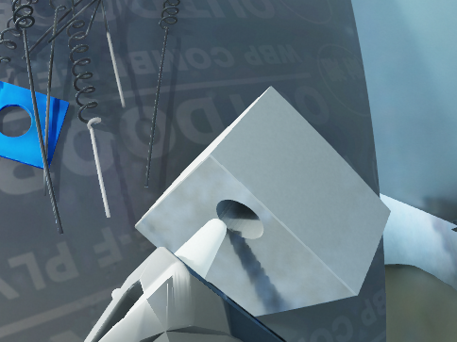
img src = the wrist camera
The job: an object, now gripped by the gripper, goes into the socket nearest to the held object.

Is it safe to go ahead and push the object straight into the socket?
No. Move the object 4 mm right and 4 mm closer to the camera. Then push it straight in.
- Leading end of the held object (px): (220, 223)
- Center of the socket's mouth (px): (239, 219)
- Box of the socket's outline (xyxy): [216, 199, 263, 238]
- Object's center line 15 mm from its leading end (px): (194, 258)
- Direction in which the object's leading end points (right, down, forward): [0.50, -0.66, 0.56]
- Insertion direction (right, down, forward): [0.51, -0.66, 0.56]
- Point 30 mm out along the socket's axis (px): (184, 296)
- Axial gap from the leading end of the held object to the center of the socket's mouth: 3 mm
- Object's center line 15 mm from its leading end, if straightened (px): (194, 258)
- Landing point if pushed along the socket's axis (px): (224, 217)
